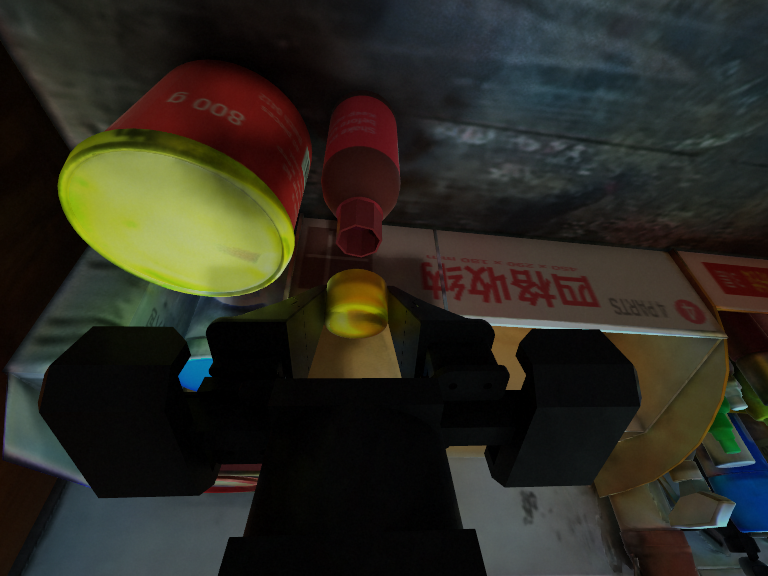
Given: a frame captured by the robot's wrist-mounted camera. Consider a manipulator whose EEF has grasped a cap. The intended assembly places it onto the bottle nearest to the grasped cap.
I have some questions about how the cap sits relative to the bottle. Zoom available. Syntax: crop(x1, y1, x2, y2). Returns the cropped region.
crop(290, 210, 460, 380)
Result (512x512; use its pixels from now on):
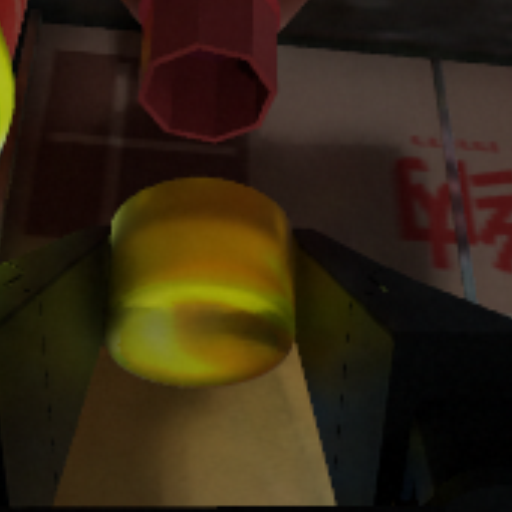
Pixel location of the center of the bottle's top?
(207, 95)
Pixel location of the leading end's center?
(202, 227)
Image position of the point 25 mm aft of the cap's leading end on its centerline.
(199, 340)
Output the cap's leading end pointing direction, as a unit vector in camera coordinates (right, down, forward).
[-0.02, -0.80, 0.60]
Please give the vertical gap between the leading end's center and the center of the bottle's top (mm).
30.1 mm
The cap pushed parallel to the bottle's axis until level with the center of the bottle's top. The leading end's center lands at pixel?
(207, 112)
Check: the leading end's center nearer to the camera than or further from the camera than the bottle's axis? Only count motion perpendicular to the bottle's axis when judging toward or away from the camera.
Further
